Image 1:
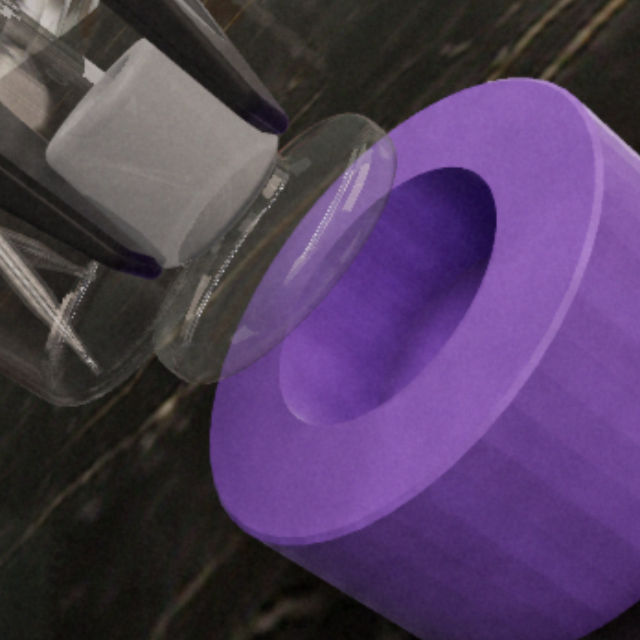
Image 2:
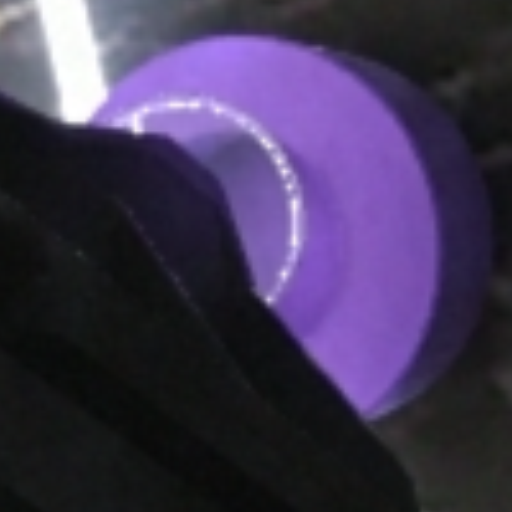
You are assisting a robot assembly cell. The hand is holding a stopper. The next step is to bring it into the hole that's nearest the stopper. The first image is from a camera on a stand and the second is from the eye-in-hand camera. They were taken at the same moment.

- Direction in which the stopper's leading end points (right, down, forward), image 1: [0.73, 0.63, 0.25]

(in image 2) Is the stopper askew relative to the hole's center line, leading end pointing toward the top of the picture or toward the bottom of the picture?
Up

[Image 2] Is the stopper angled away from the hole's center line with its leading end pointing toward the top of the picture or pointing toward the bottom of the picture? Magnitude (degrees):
Up, 7.5°
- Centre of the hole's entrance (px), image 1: [381, 290]
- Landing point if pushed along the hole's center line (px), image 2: [228, 214]
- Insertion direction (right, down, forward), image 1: [0.74, 0.57, 0.37]
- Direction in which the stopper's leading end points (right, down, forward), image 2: [0.51, -0.19, 0.84]
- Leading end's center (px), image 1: [290, 260]
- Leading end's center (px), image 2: [189, 217]
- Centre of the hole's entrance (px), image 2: [228, 249]
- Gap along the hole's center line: 14.7 mm

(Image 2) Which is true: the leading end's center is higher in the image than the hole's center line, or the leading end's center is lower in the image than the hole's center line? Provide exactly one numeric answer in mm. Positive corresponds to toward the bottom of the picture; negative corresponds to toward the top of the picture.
-5.6

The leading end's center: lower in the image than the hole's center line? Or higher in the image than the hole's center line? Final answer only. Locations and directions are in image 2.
Higher
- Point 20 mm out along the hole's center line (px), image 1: [265, 203]

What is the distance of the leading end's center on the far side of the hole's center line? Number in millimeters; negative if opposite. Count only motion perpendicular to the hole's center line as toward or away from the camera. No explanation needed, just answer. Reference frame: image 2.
-0.7

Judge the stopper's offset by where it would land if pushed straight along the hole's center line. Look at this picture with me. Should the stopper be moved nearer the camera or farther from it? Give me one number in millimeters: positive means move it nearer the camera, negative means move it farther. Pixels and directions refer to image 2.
-0.7 mm
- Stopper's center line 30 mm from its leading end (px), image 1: [98, 97]
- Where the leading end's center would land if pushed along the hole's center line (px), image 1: [376, 324]

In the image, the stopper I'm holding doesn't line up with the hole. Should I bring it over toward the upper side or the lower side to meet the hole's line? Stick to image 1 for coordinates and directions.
upper

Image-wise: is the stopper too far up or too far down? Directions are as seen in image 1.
Too far down

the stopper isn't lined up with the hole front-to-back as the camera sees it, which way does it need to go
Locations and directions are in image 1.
back, away from the camera
